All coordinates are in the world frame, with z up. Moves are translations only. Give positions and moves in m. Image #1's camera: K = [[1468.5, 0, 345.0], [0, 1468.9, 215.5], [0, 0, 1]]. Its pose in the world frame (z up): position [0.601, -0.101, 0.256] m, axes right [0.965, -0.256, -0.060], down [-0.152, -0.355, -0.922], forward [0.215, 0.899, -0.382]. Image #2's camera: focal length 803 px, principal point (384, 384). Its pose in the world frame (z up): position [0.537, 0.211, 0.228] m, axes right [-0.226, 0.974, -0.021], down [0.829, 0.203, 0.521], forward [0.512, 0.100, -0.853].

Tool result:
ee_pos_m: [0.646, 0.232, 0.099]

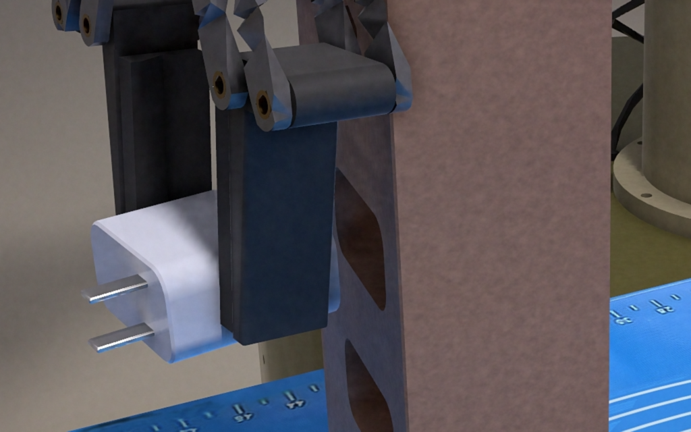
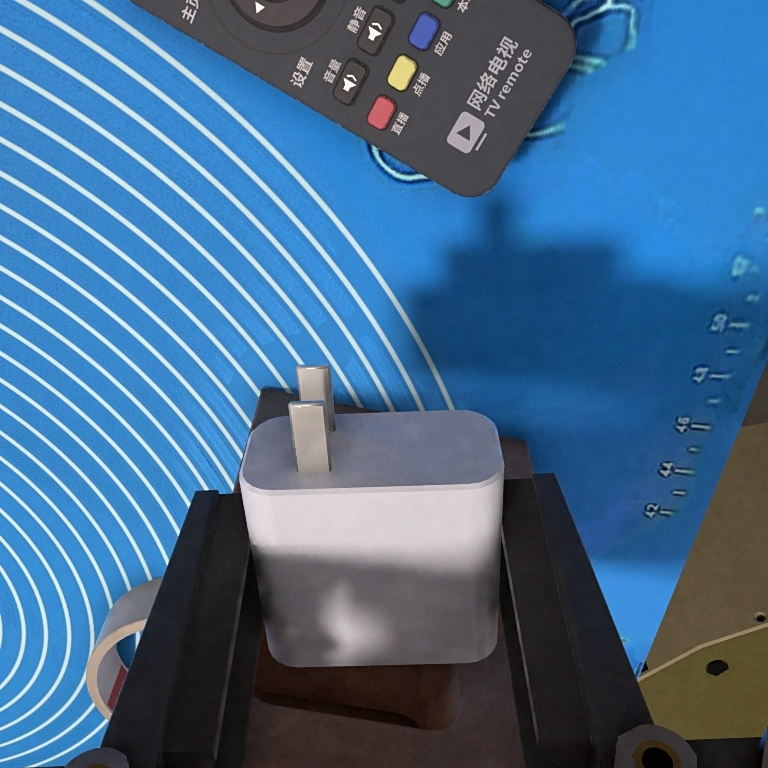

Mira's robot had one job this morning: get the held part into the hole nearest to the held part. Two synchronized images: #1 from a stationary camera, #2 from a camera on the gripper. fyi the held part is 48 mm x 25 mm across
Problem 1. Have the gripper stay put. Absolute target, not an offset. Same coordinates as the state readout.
[0.646, 0.232, 0.099]
